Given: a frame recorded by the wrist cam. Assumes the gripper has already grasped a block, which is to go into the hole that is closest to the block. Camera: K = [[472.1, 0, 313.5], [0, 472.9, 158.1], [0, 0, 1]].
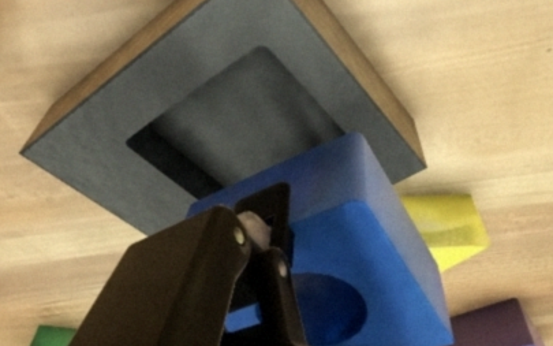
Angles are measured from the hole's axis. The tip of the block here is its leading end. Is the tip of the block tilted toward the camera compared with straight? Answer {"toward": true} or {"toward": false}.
{"toward": false}

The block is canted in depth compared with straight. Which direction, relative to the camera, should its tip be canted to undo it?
Toward the camera

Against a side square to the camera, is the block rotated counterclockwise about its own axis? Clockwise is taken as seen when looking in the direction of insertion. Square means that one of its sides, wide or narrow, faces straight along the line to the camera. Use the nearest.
yes

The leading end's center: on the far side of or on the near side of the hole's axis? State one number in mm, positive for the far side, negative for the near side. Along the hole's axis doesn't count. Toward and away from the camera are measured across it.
11.2

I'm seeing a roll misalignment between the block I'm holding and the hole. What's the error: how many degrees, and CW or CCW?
7.2° CW

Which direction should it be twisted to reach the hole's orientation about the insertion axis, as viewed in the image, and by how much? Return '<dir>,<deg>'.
counterclockwise,7.2

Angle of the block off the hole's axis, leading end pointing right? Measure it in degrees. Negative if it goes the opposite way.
4.3

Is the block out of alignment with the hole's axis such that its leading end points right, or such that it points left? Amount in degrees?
right, 4.3°

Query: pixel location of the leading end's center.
[316, 235]

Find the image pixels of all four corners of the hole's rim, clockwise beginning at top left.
[121, 142], [261, 40], [376, 167], [246, 235]

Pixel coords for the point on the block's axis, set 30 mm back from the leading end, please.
[312, 294]

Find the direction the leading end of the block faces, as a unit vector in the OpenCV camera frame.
[0.05, -0.55, 0.83]

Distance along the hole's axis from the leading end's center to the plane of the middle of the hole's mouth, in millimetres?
35.0 mm

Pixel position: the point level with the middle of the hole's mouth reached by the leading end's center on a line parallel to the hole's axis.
[314, 176]
